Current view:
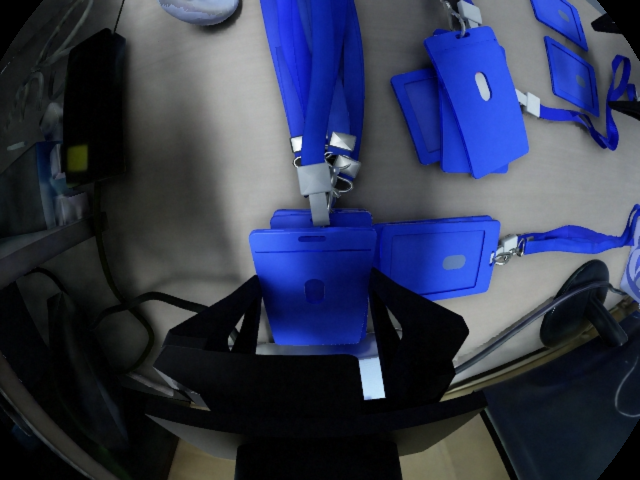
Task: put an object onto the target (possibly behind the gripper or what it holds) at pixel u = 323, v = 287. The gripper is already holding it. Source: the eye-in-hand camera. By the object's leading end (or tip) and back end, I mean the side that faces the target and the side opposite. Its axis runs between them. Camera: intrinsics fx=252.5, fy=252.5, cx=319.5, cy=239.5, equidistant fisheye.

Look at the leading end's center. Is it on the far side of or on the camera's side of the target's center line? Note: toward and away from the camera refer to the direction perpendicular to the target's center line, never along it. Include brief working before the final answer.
Leading end at (315, 297), target at (323, 287)
Gap along the axis ≈ 19.0 mm
Pushed straight on, it lands at (314, 283)
Its miss has a component of 3.7 px towards the camera
Scale that way ≈ 1.19 px/mm
Offset = 3.7 / 1.19 = 3.1 mm
So: Camera's side
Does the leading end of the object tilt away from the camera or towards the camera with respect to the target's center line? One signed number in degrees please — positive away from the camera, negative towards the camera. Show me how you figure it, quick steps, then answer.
If it were straight, the object would be seen about 32° from end-on
It's seen about 48° from end-on
Its back end leans 48 - 32 = 16° away from the camera, so its leading end points towards the camera
So: -16
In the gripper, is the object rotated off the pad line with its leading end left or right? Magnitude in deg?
Hard to tell from this view: probably between 23 degrees left and 13 degrees right. A closer look or another angle would help.
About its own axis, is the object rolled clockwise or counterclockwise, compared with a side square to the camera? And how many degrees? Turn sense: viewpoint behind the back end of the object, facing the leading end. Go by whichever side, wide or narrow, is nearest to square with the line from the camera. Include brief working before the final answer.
Across its leading end, its midline runs from (264, 297) to (366, 295)
Square to the camera, that would run from (263, 296) to (366, 296)
So it's rolled about 2° counterclockwise
So: Counterclockwise, 2 degrees
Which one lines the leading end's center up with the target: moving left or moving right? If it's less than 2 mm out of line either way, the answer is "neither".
Right
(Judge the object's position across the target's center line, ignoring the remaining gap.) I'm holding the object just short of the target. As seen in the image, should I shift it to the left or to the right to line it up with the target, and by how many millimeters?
To the right, 6.2 mm
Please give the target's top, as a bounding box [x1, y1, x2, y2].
[268, 211, 372, 344]
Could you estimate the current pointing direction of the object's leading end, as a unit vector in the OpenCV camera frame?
[-0.01, -0.58, 0.82]
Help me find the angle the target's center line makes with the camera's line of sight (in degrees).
29 degrees
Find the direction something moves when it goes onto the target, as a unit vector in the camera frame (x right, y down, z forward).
[-0.02, -0.32, 0.95]
